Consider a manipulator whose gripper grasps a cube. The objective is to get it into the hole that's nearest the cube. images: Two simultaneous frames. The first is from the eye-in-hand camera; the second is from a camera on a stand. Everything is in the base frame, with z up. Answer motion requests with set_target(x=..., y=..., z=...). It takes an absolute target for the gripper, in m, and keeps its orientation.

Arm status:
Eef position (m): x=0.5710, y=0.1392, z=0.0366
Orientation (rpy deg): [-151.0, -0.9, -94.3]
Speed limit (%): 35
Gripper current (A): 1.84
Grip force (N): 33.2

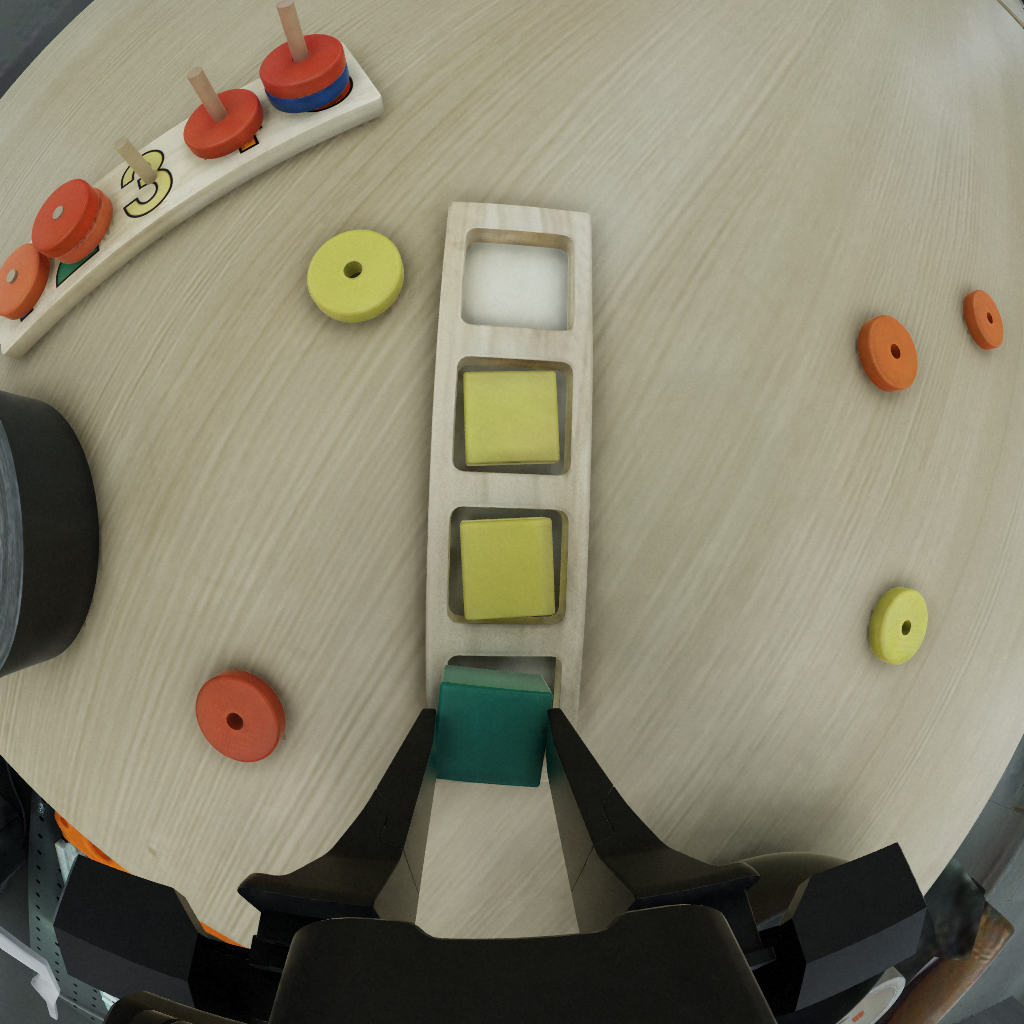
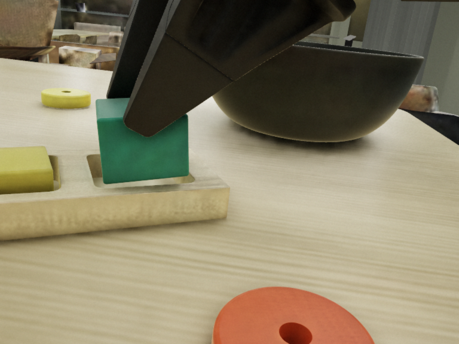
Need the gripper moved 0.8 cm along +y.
set_target(x=0.5710, y=0.1472, z=0.0366)
